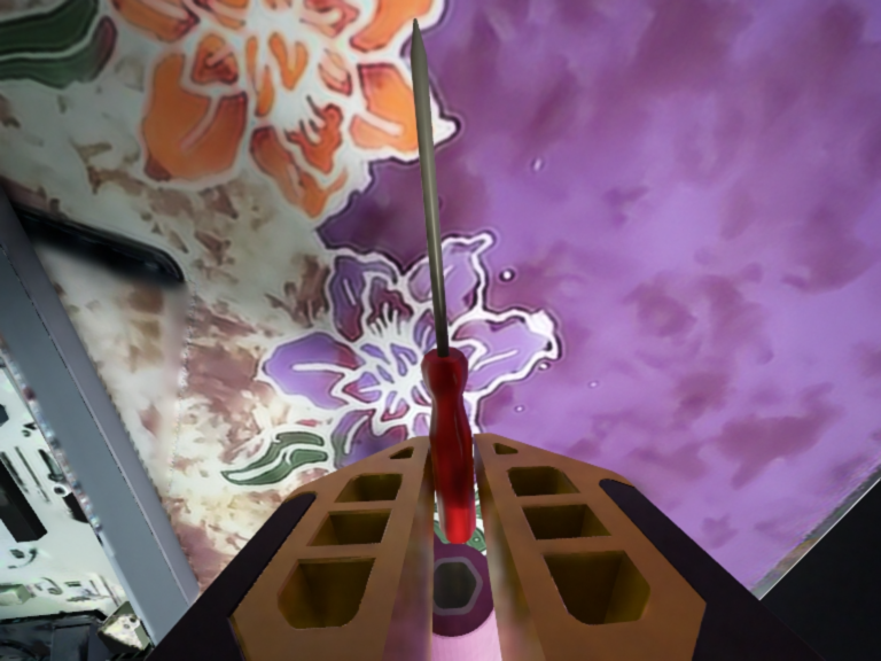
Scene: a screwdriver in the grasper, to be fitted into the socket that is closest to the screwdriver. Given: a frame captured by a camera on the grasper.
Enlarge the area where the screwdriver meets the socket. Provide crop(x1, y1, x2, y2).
crop(330, 370, 610, 650)
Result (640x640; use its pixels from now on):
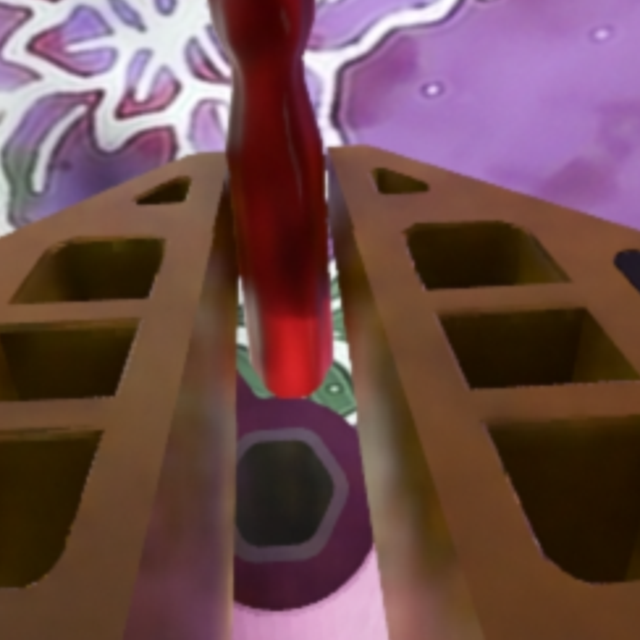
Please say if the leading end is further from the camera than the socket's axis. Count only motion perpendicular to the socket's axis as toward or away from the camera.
Yes
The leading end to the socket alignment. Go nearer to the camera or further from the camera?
Nearer
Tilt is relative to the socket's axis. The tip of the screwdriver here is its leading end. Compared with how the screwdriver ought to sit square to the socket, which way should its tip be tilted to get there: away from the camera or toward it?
Toward it
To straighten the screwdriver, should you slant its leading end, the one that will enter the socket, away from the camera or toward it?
toward
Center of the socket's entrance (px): [278, 490]
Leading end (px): [293, 373]
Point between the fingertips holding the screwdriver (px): [277, 181]
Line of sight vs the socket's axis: 35°
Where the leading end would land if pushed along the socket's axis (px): [303, 476]
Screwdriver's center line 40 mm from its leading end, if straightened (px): [265, 102]
